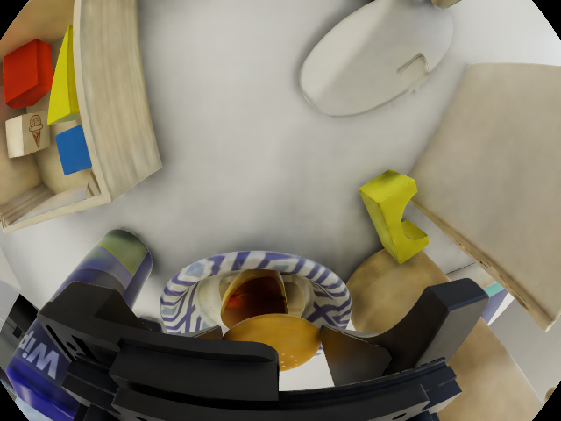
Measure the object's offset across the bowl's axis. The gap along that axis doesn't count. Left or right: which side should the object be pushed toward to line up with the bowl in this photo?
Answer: left
